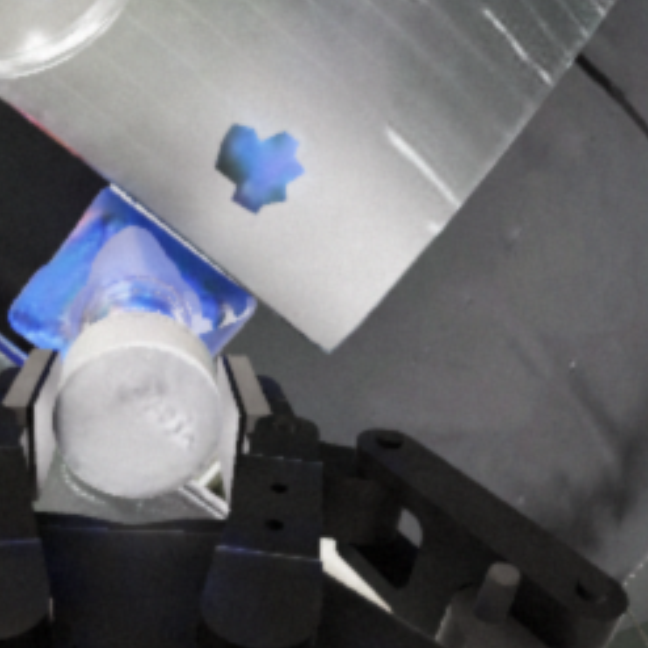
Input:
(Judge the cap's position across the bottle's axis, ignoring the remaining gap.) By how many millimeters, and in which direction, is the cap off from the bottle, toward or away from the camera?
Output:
3 mm toward the camera
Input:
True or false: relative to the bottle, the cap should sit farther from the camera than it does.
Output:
True
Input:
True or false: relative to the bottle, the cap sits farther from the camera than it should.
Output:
False
